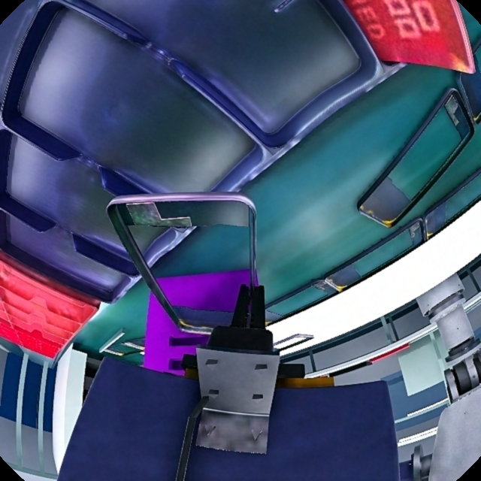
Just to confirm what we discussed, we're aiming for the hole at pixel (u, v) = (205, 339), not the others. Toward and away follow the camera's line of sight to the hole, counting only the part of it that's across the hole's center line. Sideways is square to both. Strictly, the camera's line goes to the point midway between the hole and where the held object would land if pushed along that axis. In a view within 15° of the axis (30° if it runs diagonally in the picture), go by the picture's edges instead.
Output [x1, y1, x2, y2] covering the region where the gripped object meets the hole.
[110, 190, 330, 410]
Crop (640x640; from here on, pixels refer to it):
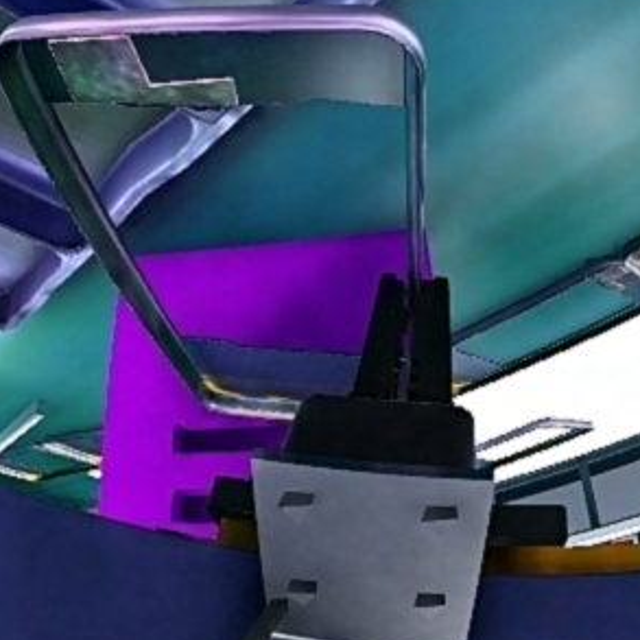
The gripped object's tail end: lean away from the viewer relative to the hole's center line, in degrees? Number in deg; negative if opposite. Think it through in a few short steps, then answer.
If it were straight, the gripped object would be seen about 20° from end-on
It's seen about 22° from end-on
Its tail end leans 22 - 20 = 2° away from the viewer, so its leading end points toward the viewer
Answer: 2
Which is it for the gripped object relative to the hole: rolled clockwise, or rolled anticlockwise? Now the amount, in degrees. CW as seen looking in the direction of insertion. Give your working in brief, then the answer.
Across its leading end, its midline runs from [218, 403] to [405, 419]
Matched to the hole, that would run from [216, 418] to [404, 404]
So it's rolled about 10° clockwise
Answer: clockwise, 10°
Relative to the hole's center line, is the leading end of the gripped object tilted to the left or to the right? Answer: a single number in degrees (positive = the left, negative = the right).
2
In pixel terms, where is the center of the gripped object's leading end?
[309, 413]
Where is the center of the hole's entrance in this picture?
[279, 433]
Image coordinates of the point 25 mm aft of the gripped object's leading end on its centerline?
[298, 386]
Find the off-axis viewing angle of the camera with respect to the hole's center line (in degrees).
19°
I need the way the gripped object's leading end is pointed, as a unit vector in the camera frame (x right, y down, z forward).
[0.04, 0.69, 0.72]
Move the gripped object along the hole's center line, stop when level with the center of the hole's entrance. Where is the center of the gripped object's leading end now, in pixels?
[311, 417]
